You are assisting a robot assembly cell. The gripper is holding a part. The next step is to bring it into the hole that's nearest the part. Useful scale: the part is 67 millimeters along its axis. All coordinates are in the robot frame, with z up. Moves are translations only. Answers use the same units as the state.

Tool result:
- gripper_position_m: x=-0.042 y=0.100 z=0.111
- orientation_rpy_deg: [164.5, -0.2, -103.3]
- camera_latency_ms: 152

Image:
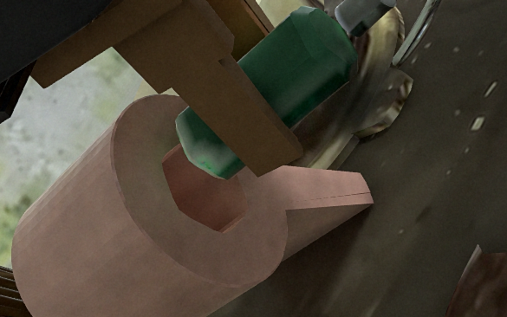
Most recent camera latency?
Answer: 152 ms
